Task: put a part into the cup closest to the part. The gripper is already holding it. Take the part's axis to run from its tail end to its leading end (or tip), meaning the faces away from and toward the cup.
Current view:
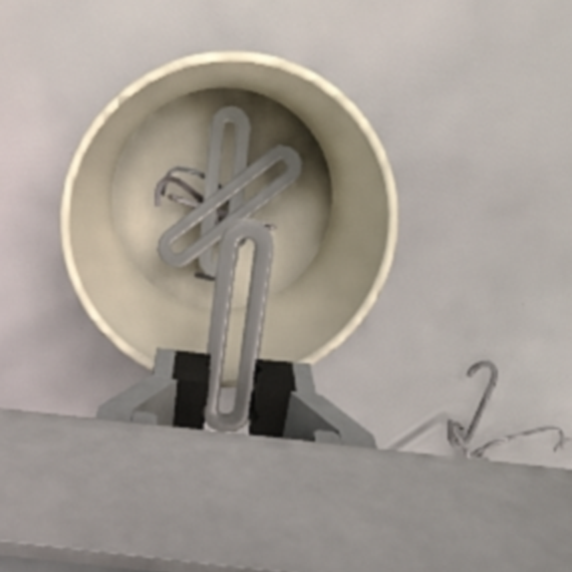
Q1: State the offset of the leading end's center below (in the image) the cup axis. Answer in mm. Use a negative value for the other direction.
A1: 24
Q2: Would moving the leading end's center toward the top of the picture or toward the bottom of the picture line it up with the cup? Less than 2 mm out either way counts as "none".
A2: up
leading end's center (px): [235, 327]
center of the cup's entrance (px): [227, 229]
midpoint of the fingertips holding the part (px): [229, 374]
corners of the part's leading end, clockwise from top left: [221, 216], [276, 222], [248, 429], [198, 424]
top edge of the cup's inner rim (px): [230, 60]
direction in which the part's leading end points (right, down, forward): [0.05, -0.29, 0.96]
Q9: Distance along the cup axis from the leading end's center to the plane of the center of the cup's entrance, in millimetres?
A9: Hard to tell when looking along the axis: probably 9 to 31 mm. A look from the side would settle it.
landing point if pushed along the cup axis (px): [233, 312]
